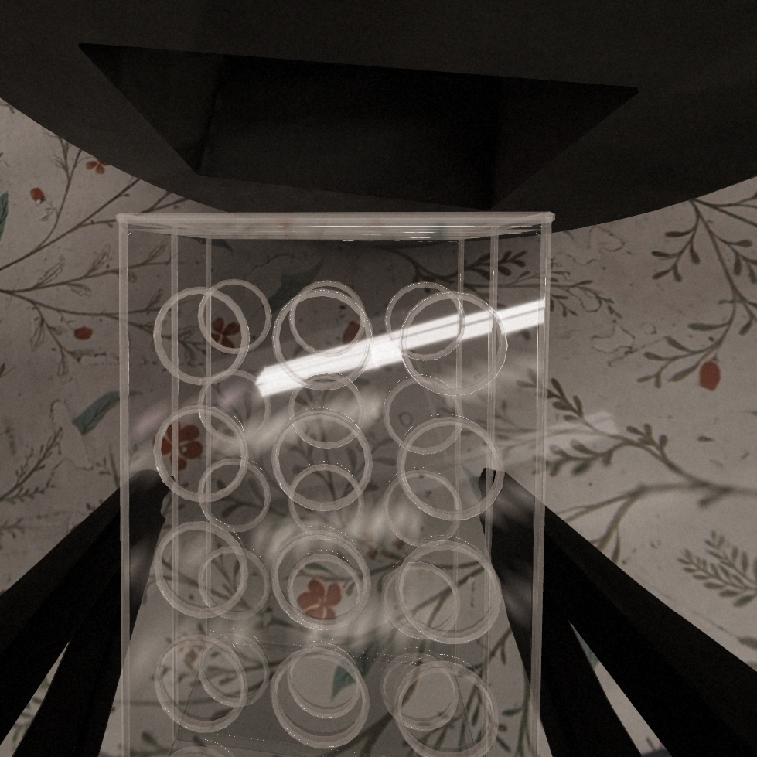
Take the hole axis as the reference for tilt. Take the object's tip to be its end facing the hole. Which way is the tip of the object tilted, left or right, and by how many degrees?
Left, 8.4 degrees

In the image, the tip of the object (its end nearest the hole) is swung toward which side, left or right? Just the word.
left

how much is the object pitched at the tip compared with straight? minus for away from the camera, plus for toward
+11.2°

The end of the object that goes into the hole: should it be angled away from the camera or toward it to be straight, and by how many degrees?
Away from the camera, 11.2°

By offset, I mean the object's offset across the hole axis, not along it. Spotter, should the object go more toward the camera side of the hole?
Yes

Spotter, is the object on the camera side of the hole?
No

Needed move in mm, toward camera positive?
13.8 mm
